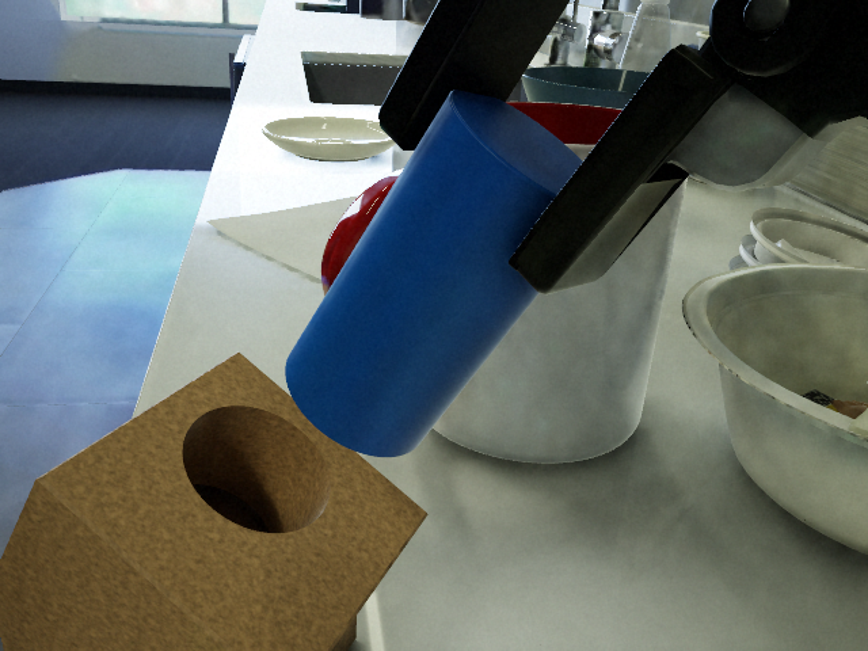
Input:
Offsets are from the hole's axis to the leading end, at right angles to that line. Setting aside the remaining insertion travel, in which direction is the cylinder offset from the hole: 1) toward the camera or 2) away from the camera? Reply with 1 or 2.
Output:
2

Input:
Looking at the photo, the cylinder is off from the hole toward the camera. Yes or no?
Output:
No

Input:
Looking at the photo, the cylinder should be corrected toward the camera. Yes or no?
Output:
Yes

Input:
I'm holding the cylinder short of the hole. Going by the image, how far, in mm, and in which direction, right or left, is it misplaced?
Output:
7.8 mm, right
